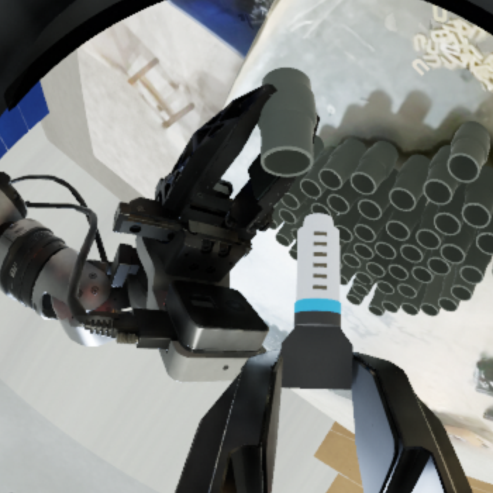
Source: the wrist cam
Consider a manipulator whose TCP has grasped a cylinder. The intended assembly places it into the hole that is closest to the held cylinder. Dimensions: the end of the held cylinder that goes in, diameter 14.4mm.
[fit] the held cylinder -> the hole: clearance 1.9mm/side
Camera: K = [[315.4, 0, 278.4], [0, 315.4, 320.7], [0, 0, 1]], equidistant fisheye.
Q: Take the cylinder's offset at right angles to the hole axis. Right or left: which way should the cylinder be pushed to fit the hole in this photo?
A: It should be pushed to the left.
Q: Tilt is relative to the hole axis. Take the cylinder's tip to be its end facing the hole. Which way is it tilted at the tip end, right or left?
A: right
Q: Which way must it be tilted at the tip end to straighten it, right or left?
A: left
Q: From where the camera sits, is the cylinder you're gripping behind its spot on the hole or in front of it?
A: In front
